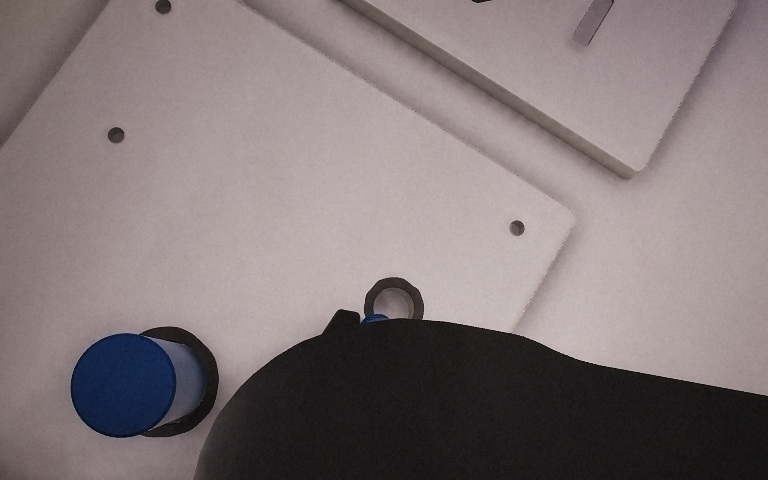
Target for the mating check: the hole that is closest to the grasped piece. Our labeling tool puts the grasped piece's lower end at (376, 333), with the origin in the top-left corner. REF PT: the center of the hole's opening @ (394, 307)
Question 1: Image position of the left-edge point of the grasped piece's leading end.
(356, 333)
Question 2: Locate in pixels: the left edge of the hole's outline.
(373, 307)
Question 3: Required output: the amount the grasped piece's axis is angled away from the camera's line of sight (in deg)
11°
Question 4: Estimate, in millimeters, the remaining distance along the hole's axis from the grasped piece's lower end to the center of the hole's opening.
Hard to tell from nearly end-on: about 0 to 9 mm. A side view would help.
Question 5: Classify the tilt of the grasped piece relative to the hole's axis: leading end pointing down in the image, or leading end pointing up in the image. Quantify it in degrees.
Hard to tell from this view: somewhere between 36° up and 8° down. A closer look or another angle would help.
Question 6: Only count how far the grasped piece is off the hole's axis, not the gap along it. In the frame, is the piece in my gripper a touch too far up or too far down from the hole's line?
down
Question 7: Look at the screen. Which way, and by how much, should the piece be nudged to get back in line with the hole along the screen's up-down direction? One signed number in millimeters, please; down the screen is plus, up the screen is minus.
-5 mm
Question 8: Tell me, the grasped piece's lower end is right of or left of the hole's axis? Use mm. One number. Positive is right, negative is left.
-4
